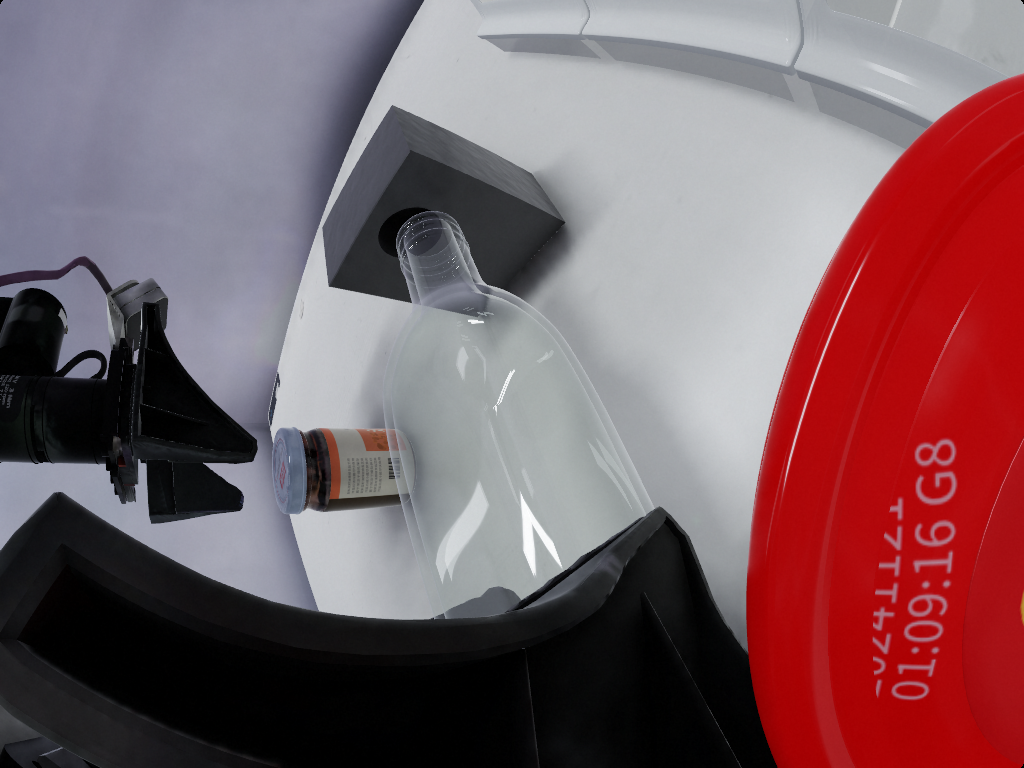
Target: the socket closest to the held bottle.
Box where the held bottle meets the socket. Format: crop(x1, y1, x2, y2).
crop(290, 20, 680, 410)
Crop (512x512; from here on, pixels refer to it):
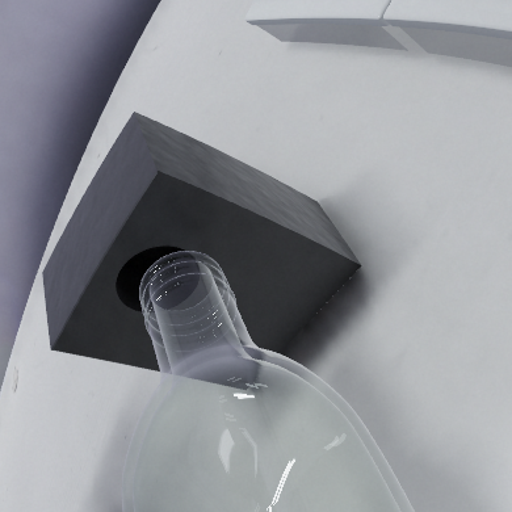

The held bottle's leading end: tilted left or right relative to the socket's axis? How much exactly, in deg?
0 degrees

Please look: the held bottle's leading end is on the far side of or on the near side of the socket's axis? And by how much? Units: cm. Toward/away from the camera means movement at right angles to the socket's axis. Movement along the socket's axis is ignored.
0.38 cm to the near side

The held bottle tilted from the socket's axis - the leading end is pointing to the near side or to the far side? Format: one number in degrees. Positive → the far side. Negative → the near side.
5

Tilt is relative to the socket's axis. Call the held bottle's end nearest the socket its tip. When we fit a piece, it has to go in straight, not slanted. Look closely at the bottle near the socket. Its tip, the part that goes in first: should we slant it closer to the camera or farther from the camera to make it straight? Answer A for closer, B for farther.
A

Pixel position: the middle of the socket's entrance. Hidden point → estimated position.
(158, 280)

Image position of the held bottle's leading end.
(180, 284)

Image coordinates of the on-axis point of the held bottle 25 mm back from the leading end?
(196, 329)

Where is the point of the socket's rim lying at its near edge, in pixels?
(147, 249)

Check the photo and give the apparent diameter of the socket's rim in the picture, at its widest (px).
86

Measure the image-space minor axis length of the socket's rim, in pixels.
63

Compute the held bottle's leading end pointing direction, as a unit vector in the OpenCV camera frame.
[-0.33, -0.80, 0.51]

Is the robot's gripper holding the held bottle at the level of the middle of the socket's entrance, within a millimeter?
No

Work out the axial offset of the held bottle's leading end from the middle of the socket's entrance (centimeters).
1.03

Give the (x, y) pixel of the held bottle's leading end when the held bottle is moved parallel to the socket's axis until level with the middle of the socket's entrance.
(174, 266)

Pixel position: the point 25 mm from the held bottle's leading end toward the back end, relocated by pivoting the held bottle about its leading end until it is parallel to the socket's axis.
(198, 333)
